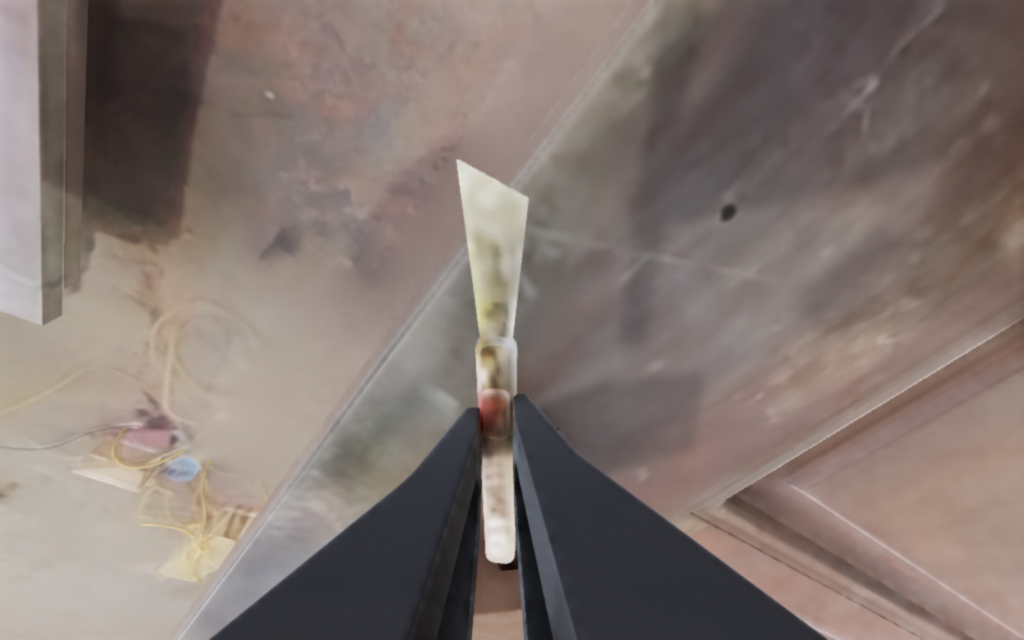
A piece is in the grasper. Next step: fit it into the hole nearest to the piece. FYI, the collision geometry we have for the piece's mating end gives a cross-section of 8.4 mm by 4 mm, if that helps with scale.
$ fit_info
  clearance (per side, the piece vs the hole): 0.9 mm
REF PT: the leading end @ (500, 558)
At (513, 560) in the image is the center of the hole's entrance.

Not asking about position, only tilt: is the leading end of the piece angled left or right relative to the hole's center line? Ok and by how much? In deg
Left, 8 degrees
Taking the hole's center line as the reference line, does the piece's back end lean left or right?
Right
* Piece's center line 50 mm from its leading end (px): (497, 430)
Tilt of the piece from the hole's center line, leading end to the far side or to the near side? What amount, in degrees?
Near side, 1 degree
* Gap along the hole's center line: 19.3 mm
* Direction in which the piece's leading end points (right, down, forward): [0.00, 0.88, 0.48]
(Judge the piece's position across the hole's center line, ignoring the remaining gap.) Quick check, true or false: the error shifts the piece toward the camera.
True
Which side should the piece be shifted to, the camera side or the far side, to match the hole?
The far side, 8.4 mm.
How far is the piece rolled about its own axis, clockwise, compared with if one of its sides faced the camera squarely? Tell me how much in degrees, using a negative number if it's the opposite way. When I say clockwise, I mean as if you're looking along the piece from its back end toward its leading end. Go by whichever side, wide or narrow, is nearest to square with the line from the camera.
9
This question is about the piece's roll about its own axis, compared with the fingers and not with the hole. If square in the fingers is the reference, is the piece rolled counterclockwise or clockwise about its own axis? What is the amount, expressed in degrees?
Clockwise, 8 degrees
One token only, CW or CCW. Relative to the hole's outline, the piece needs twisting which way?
CCW
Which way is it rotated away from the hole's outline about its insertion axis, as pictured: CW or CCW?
CW
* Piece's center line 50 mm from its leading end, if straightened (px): (467, 439)
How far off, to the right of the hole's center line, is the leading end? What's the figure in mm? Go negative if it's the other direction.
-3.5
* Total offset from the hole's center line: 9.1 mm
